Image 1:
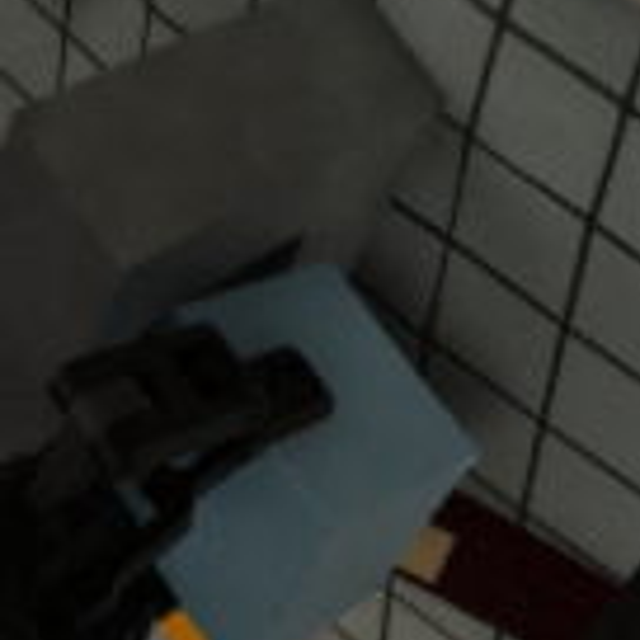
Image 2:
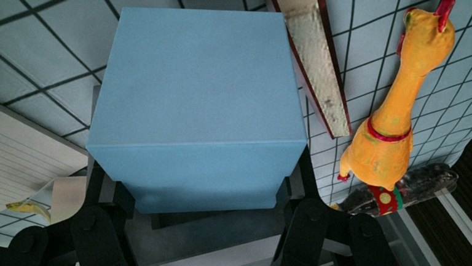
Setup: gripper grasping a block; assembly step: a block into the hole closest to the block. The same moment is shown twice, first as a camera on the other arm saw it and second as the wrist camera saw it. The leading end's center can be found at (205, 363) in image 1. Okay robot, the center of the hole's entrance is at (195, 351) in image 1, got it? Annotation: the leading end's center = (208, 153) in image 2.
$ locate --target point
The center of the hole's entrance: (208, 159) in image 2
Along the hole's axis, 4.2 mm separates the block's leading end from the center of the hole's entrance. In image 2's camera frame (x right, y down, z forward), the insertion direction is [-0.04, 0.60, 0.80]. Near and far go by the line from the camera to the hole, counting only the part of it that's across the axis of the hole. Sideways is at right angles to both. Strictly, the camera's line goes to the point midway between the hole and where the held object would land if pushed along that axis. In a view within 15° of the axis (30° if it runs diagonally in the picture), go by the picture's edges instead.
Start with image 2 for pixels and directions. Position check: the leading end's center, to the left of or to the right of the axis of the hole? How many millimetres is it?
0 mm
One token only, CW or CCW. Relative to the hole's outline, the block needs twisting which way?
CCW
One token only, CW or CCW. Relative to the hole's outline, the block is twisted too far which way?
CW
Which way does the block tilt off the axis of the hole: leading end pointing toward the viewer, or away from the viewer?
away
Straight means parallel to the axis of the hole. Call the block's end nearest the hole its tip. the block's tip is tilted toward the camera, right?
no
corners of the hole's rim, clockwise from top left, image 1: (140, 328), (311, 226), (242, 371), (86, 478)
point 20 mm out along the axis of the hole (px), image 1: (238, 406)
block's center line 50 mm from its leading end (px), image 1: (310, 505)
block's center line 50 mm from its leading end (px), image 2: (204, 99)
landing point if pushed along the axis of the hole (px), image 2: (208, 157)
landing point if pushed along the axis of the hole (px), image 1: (197, 351)
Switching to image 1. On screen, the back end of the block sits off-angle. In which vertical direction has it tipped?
Down
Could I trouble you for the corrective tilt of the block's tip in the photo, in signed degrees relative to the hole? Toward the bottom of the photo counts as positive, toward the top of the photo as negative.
+3°
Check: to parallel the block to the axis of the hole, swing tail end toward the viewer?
no
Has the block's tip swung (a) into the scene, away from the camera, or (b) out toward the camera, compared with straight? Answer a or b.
a
